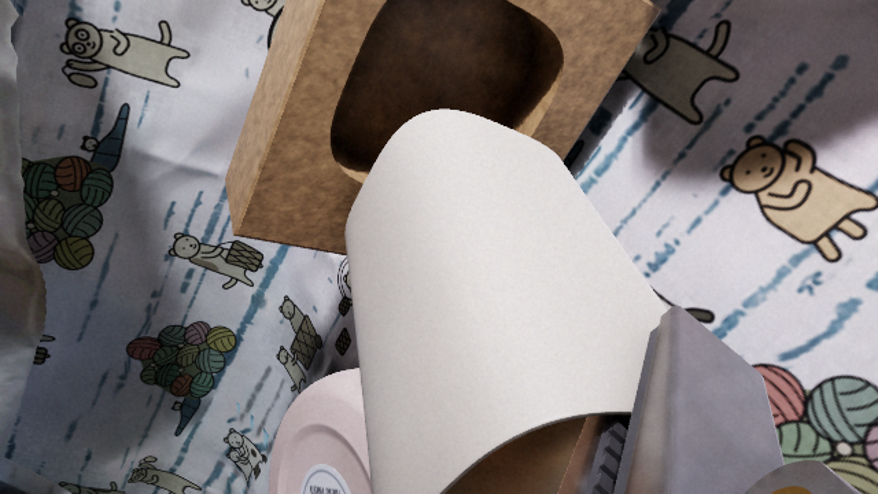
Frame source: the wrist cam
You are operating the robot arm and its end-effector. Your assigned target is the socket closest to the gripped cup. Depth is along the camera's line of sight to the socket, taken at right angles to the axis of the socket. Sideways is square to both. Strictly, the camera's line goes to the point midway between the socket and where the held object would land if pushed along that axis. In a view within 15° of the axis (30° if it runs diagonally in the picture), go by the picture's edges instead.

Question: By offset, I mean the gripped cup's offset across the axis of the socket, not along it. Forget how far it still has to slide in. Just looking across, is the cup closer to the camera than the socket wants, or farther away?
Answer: farther away
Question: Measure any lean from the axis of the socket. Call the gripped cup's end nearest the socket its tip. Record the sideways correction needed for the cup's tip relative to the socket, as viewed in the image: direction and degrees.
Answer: Left, 8°
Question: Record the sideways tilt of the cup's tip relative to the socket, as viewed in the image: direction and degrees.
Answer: Right, 8°
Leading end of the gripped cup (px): [453, 204]
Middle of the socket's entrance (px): [450, 106]
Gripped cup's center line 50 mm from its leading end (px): [495, 315]
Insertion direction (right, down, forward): [-0.35, -0.61, 0.72]
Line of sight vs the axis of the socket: 33°
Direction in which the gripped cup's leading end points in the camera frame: [-0.21, -0.66, 0.72]
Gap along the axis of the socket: 7.9 mm
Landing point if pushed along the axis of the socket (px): [445, 192]
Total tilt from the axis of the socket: 9°
